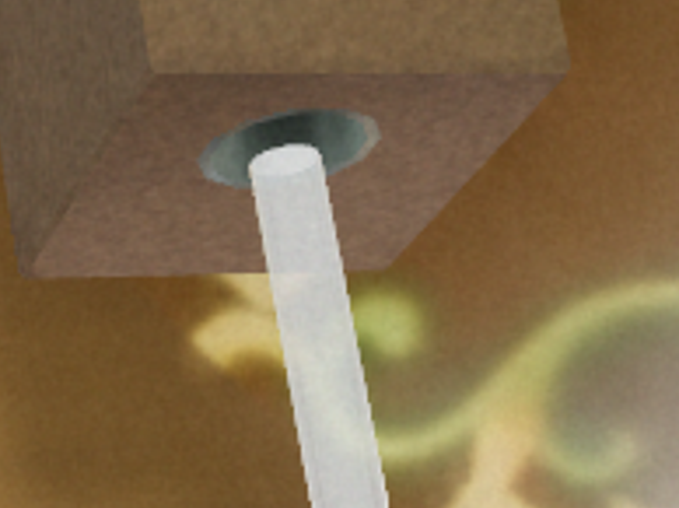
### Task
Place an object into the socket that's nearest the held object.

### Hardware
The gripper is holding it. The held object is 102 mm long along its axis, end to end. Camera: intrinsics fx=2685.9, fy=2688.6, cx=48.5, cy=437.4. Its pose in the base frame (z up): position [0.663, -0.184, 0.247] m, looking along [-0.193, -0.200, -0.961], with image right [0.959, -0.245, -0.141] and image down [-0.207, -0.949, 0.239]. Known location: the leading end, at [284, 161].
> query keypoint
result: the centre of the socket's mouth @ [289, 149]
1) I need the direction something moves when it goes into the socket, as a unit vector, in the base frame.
[0.00, 0.86, -0.51]

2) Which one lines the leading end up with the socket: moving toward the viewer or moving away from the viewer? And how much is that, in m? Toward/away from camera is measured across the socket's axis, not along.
0.0047 m away

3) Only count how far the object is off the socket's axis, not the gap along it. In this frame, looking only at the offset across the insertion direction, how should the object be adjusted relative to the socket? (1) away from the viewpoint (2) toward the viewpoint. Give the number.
1

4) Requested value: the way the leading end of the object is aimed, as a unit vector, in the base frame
[0.00, 0.86, -0.51]
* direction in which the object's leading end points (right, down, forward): [-0.14, -0.94, 0.31]
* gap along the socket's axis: 0.0029 m
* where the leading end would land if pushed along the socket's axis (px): [277, 122]
